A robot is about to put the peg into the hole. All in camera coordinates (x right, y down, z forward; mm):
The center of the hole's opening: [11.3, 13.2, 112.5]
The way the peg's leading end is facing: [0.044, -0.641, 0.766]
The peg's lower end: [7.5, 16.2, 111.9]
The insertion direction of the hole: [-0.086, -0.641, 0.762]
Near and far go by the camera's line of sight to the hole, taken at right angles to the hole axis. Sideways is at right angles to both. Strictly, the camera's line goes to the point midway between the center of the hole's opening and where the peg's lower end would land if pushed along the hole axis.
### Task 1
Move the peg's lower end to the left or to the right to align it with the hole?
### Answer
right
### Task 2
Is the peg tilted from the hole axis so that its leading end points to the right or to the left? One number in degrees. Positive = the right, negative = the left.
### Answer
7
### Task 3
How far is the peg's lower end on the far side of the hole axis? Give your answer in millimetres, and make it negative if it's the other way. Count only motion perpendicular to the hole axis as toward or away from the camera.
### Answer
1.1
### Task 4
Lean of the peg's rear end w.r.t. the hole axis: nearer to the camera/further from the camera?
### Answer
nearer
